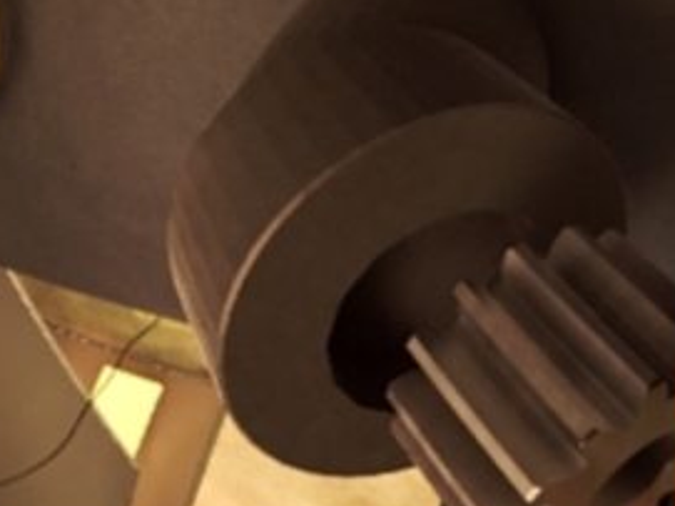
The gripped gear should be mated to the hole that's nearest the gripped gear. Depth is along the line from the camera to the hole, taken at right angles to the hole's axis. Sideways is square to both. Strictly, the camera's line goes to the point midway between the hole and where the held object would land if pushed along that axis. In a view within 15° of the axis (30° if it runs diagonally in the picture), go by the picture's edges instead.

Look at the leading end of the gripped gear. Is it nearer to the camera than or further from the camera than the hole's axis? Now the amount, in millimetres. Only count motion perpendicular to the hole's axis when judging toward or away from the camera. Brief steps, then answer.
Leading end at (519, 347), hole at (446, 319)
Gap along the axis ≈ 21.2 mm
Pushed straight in, it lands at (444, 262)
Its miss has a component of 45.6 px nearer to the camera
Scale that way ≈ 4.02 px/mm
Offset = 45.6 / 4.02 = 11.3 mm
Answer: Nearer, 11.3 mm
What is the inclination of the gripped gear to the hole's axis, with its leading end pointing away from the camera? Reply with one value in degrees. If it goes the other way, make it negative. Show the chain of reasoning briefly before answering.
If it were straight, the gripped gear would be seen about 56° from end-on
It's seen about 60° from end-on
Its tail end leans 60 - 56 = 4° further from the camera, so its leading end points nearer to the camera
Answer: -4
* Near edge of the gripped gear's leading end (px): (464, 276)
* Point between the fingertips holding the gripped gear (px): (609, 386)
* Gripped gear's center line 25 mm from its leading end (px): (637, 474)
